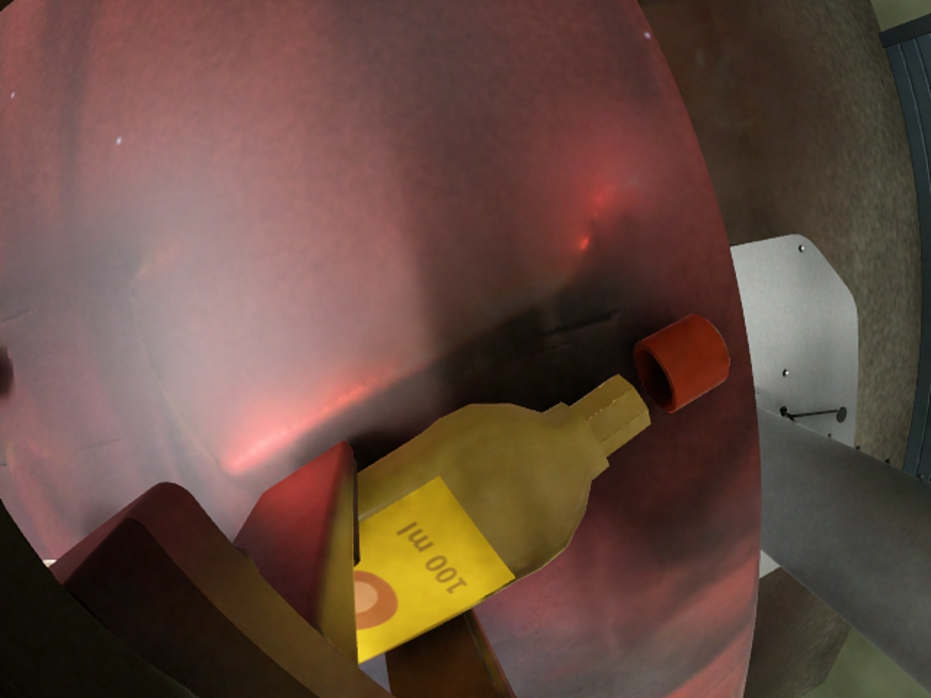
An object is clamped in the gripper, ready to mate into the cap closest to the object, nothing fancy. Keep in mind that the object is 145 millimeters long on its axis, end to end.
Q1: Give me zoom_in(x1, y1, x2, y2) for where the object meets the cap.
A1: zoom_in(400, 270, 740, 610)
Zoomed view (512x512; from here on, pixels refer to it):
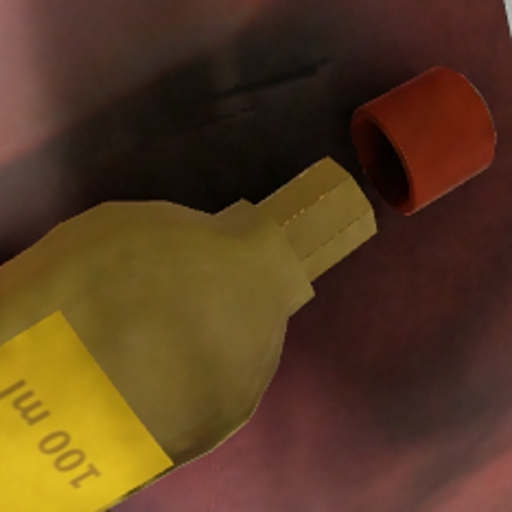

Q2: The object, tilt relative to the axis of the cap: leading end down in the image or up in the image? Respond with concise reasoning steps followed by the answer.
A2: Leading end at (347, 195)
50 mm back along its center line: (91, 370)
If it were straight, that would be at (71, 332)
The difference has a component of 42.1 px down in the image
At about 6.24 px/mm, that's 42.1 / 6.24 = 6.7 mm
Its back end leans asin(6.7 / 50) = 8° that way, so its leading end points up in the image
Final answer: up

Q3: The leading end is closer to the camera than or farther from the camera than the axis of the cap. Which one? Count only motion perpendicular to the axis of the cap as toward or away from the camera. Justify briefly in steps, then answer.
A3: Leading end at (347, 195), cap at (380, 163)
Gap along the axis ≈ 8.7 mm
Pushed straight in, it lands at (389, 172)
Its miss has a component of 4.3 px closer to the camera
Scale that way ≈ 2.15 px/mm
Offset = 4.3 / 2.15 = 2.0 mm
Final answer: closer

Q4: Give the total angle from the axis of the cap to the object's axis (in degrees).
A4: 8
